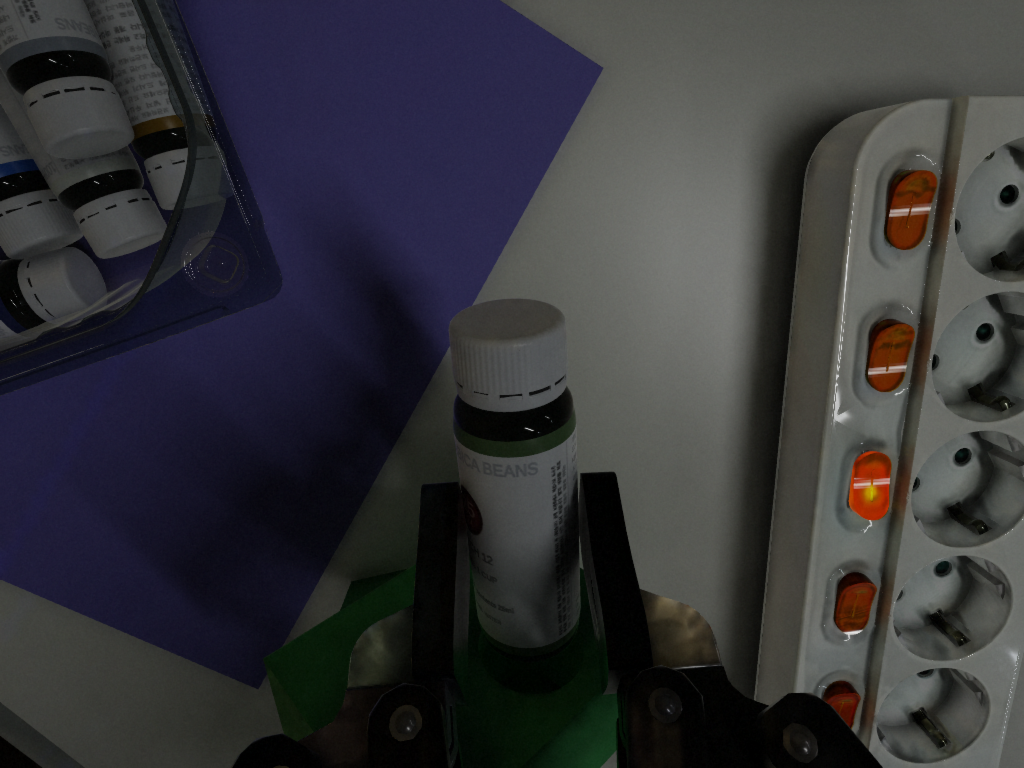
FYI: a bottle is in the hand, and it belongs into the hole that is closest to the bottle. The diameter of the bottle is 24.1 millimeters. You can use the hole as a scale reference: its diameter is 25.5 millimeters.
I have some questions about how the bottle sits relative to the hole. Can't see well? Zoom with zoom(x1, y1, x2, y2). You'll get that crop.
zoom(290, 218, 840, 768)
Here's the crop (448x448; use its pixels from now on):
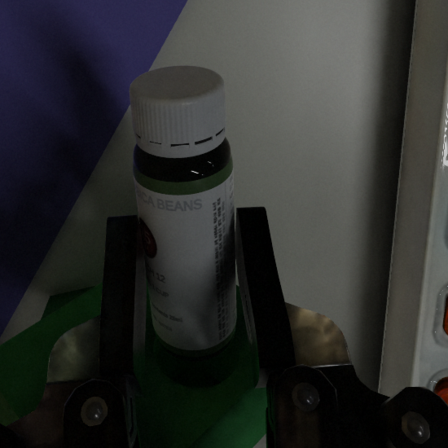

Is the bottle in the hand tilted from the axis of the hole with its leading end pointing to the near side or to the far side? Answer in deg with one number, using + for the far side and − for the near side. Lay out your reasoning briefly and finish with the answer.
If it were straight, the bottle would be seen about 39° from end-on
It's seen about 41° from end-on
Its tail end leans 41 - 39 = 2° to the far side, so its leading end points to the near side
Answer: -2

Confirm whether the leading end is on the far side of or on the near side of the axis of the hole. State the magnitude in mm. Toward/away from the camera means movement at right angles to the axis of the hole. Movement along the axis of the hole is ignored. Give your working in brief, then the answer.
Leading end at (195, 332), hole at (196, 347)
Gap along the axis ≈ 4.7 mm
Pushed straight in, it lands at (195, 342)
Its miss has a component of 4.9 px to the far side
Scale that way ≈ 2.89 px/mm
Offset = 4.9 / 2.89 = 1.7 mm
Answer: 1.7 mm to the far side

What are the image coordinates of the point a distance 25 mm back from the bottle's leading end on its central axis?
(190, 267)

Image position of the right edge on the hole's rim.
(240, 350)

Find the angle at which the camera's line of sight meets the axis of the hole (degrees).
37

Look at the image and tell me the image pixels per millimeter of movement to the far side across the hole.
2.9

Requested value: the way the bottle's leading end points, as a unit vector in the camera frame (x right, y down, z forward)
[0.07, 0.88, 0.47]

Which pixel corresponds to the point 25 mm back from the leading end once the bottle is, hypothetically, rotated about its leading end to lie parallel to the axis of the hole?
(198, 269)
